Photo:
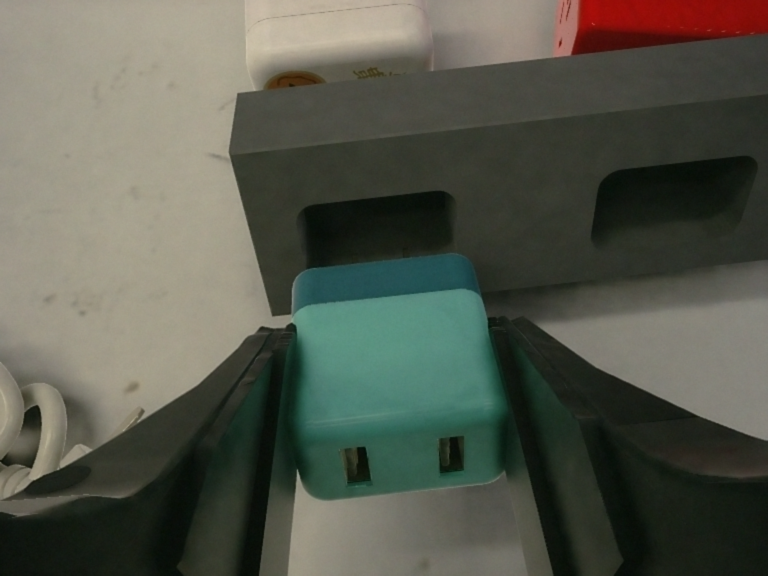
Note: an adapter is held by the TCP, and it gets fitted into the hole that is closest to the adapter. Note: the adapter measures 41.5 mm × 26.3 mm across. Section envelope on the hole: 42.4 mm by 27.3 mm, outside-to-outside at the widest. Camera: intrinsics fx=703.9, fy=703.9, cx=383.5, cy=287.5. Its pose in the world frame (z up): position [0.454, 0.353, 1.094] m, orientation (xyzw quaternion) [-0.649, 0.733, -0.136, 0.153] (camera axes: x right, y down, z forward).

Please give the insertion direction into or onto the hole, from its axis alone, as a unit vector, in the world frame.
[0.92, 0.00, -0.40]
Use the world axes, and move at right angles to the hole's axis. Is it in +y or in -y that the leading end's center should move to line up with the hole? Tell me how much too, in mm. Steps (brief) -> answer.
Move right ≈ 0.2 mm, along [0.00, -1.00, 0.00]
Move away from the camera ≈ 4.2 mm, along [-0.40, 0.00, -0.92]
y: 0.2 × -1.0 + 4.2 × 0.0 = -0.2 mm
So: -y, 0.2 mm
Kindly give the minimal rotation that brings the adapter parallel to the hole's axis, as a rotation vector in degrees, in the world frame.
[0, 0, 0]
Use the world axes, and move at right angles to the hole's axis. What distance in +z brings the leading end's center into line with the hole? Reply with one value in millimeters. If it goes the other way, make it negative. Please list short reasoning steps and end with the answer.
Move right ≈ 0.2 mm, along [0.00, -1.00, 0.00]
Move away from the camera ≈ 4.2 mm, along [-0.40, 0.00, -0.92]
z: 0.2 × 0.0 + 4.2 × -0.92 = -3.9 mm
So: -3.9
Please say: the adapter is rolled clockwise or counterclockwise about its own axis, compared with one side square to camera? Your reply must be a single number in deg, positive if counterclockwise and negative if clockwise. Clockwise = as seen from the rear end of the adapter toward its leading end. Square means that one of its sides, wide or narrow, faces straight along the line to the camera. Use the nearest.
0
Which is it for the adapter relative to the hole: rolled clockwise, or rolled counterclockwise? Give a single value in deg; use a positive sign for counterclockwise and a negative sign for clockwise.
0
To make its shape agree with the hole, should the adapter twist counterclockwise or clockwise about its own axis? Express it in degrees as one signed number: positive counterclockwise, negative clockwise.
0
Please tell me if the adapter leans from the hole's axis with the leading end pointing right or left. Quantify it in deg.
Right, 1 degree
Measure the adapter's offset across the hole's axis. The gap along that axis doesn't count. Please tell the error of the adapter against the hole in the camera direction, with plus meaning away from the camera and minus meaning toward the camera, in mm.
-4.2 mm
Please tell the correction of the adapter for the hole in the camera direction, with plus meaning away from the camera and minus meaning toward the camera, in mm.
+4.2 mm
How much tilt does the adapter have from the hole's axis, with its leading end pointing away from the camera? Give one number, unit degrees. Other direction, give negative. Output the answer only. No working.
0
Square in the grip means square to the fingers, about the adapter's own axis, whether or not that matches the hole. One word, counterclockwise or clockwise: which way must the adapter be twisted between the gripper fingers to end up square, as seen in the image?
clockwise
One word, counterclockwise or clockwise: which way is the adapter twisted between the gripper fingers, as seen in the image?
counterclockwise
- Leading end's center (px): [380, 255]
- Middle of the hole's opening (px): [379, 239]
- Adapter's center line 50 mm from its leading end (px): [398, 413]
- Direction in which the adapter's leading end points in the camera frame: [-0.07, -0.67, 0.74]
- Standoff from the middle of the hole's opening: 12.1 mm
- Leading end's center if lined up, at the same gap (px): [382, 268]
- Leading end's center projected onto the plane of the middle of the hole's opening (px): [377, 226]
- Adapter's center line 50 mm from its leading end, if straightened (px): [400, 414]
